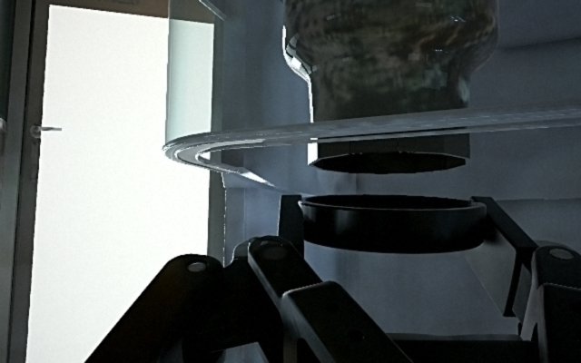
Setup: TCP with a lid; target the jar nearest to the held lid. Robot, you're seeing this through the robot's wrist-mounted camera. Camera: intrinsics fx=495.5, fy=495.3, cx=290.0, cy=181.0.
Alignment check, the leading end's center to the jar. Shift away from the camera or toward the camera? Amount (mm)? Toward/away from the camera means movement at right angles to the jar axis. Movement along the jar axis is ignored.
Unclear from this view: probably between 2.0 mm toward and 9.0 mm away. A closer look or another angle would help.

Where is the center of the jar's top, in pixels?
(387, 165)

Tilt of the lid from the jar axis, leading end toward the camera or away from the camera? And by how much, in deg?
Toward, 8 deg

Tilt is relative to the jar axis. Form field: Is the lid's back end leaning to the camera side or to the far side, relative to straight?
The back end leans 8° to the far side.

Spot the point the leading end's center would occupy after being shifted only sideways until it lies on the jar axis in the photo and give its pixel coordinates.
(387, 201)

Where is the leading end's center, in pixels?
(388, 200)

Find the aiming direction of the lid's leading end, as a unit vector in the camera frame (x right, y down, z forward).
[0.01, -1.00, -0.05]

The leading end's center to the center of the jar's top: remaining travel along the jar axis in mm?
11.8 mm

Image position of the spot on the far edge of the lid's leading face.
(388, 194)

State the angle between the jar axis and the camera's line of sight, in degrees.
82 deg

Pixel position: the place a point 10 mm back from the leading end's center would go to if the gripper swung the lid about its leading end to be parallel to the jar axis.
(388, 231)

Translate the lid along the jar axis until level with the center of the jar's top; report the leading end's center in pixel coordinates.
(388, 164)
